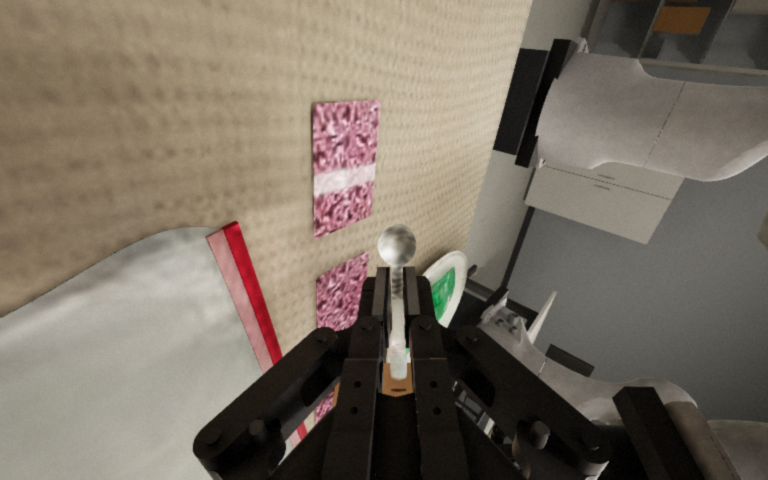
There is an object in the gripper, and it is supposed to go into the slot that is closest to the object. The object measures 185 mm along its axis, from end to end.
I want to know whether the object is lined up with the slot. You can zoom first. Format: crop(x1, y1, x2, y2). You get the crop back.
crop(370, 330, 470, 430)
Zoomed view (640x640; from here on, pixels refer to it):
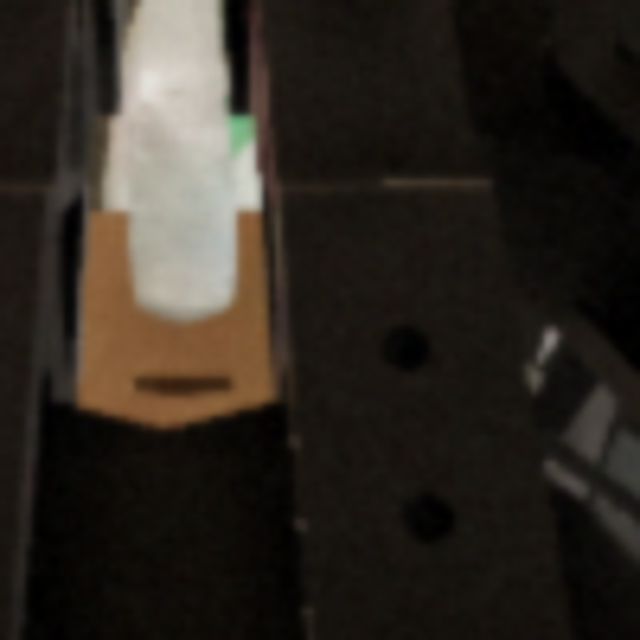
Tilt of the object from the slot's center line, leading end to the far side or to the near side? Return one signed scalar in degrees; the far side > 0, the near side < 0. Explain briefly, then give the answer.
If it were straight, the object would be seen about 26° from end-on
It's seen about 20° from end-on
Its back end leans 26 - 20 = 6° to the near side, so its leading end points to the far side
Final answer: 6
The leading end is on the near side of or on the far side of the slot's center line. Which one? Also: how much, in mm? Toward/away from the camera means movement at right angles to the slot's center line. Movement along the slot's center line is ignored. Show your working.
Leading end at [183, 316], slot at [182, 385]
Gap along the axis ≈ 27.8 mm
Pushed straight in, it lands at [189, 412]
Its miss has a component of 27.2 px to the near side
Scale that way ≈ 7.16 px/mm
Offset = 27.2 / 7.16 = 3.8 mm
Final answer: 3.8 mm to the near side
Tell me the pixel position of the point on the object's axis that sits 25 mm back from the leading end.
[183, 241]
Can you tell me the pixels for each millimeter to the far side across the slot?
7.1
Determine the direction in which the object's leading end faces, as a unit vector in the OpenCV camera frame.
[0.04, 0.67, 0.74]
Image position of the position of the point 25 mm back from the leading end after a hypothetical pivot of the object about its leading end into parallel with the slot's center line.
[177, 218]
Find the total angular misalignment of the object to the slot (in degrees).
7
